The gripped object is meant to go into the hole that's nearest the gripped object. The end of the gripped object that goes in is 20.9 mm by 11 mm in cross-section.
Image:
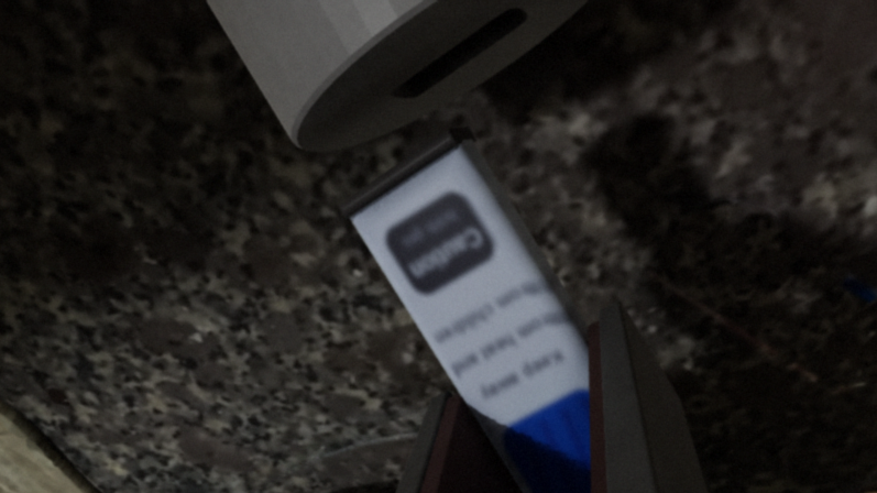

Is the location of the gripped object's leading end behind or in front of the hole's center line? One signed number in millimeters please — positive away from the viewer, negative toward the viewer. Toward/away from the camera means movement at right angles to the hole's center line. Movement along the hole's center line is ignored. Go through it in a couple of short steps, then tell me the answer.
Leading end at (403, 165), hole at (459, 56)
Gap along the axis ≈ 9.7 mm
Pushed straight in, it lands at (366, 100)
Its miss has a component of 10.3 px toward the viewer
Scale that way ≈ 1.73 px/mm
Offset = 10.3 / 1.73 = 6.0 mm
Answer: -6.0

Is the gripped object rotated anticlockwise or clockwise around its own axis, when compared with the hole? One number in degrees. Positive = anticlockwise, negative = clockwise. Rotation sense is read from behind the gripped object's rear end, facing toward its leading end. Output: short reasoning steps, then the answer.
Across its leading end, its midline runs from (351, 200) to (459, 127)
Matched to the hole, that would run from (350, 200) to (460, 127)
So it's rolled about 0°
Answer: 0

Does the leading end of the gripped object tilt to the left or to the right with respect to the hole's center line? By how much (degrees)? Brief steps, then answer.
Leading end at (403, 165)
50 mm back along its center line: (573, 451)
If it were straight, that would be at (570, 454)
The difference has a component of 4.2 px to the right
At about 6.26 px/mm, that's 4.2 / 6.26 = 0.7 mm
Its rear end leans asin(0.7 / 50) = 1° that way, so its leading end points to the left
Answer: Left, 1°

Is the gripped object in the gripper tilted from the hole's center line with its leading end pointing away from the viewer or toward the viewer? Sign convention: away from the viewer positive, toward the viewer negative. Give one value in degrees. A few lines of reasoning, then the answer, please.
Leading end at (403, 165)
50 mm back along its center line: (573, 451)
If it were straight, that would be at (570, 454)
The difference has a component of 1.5 px away from the viewer
At about 2.14 px/mm, that's 1.5 / 2.14 = 0.7 mm
Its rear end leans asin(0.7 / 50) = 1° that way, so its leading end points toward the viewer
Answer: -1

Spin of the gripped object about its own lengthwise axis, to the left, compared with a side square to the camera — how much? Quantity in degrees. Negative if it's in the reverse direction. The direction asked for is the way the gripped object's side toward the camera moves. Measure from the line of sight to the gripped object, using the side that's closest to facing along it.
20

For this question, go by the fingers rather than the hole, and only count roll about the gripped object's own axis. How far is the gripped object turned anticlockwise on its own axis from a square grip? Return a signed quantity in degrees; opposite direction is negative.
1

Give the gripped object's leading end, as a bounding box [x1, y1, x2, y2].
[334, 126, 470, 205]

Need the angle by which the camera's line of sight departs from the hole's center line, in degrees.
78°
